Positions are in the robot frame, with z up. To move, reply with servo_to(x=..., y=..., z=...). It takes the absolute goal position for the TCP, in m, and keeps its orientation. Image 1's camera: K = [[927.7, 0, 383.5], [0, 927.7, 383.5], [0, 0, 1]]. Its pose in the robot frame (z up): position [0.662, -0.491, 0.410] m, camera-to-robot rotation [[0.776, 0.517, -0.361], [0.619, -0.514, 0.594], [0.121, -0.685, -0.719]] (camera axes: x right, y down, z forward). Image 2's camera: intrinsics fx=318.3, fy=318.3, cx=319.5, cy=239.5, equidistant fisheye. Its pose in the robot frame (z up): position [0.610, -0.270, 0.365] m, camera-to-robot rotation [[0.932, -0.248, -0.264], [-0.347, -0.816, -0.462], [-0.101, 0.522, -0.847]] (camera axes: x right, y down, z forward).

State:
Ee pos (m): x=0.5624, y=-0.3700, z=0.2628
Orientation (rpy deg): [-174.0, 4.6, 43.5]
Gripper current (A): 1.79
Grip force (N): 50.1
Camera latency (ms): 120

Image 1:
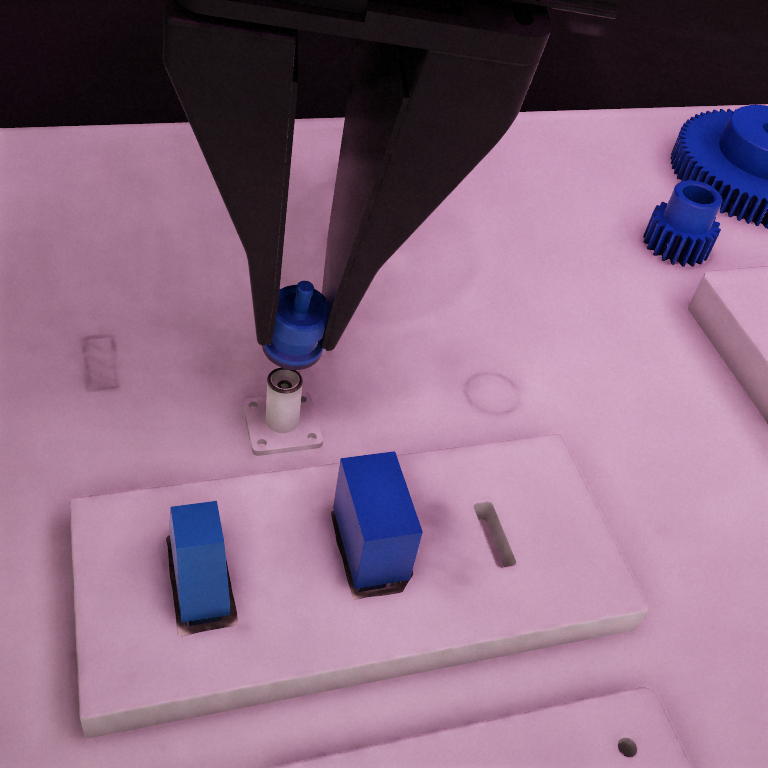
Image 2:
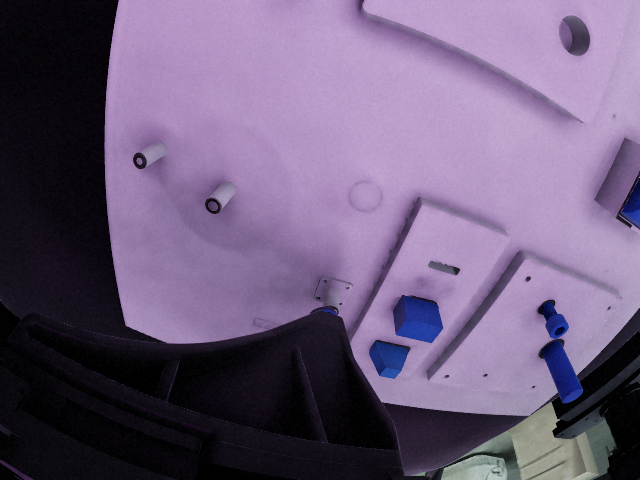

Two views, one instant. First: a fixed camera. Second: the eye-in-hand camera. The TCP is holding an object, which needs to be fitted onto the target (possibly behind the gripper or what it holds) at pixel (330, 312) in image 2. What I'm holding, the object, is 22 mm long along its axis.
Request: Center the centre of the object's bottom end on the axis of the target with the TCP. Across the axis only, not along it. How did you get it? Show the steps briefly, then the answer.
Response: Now at x=0.5624, y=-0.3700, z=0.2628
Move by x=0.0019, y=-0.0041, z=0.0000
x: 0.5624 + 0.0019 = 0.5643
y: -0.3700 - 0.0041 = -0.3741
z: 0.2628 + 0.0000 = 0.2628
So: servo_to(x=0.5643, y=-0.3741, z=0.2628)
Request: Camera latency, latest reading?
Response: 120 ms
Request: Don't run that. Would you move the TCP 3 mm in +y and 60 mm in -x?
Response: servo_to(x=0.5024, y=-0.3670, z=0.2628)
